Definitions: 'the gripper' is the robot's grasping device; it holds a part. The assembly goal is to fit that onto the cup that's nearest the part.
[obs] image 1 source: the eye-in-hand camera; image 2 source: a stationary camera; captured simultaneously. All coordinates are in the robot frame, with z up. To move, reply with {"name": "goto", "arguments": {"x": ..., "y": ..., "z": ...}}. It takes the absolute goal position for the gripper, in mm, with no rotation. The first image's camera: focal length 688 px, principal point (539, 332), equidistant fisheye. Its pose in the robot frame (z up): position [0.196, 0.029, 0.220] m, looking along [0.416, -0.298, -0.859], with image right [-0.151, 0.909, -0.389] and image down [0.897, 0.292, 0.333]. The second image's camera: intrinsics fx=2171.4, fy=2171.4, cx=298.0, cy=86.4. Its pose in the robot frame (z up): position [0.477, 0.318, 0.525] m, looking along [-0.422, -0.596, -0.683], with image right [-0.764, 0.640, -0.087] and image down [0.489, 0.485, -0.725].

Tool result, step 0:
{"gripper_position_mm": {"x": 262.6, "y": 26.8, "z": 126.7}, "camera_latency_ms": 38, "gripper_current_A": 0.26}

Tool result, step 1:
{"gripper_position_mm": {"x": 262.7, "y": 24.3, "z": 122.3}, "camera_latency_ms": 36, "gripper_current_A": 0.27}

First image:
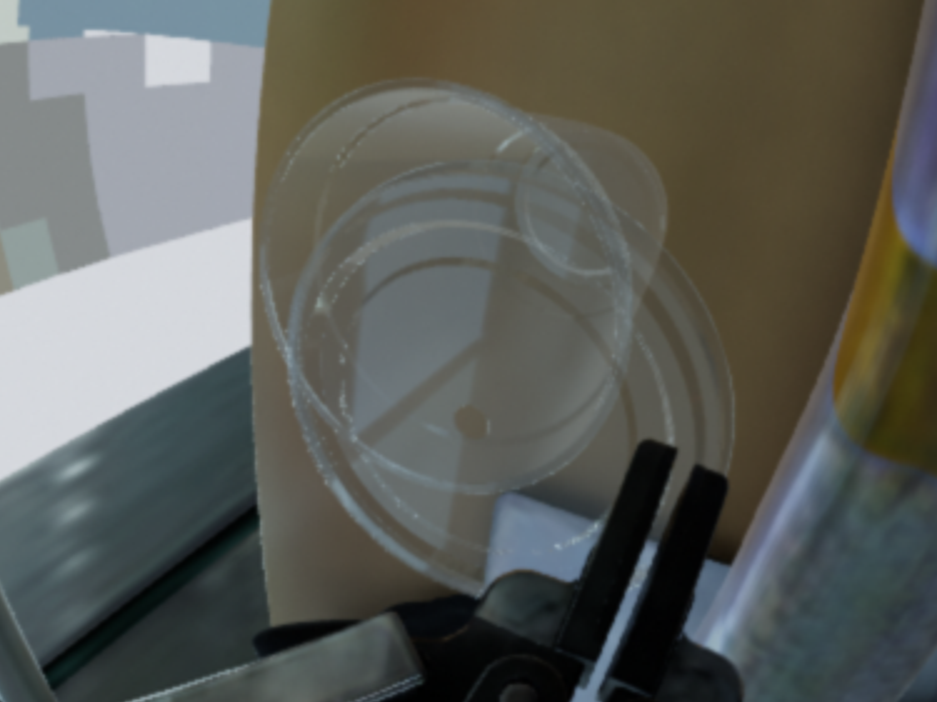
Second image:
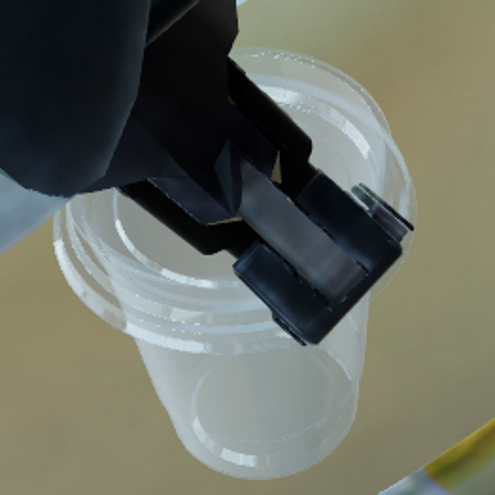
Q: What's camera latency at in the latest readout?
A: 36 ms

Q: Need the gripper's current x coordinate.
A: 262.7 mm

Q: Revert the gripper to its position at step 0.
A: {"name": "goto", "arguments": {"x": 262.6, "y": 26.8, "z": 126.7}}

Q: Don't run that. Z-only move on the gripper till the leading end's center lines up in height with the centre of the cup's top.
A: {"name": "goto", "arguments": {"x": 262.7, "y": 24.3, "z": 117.2}}
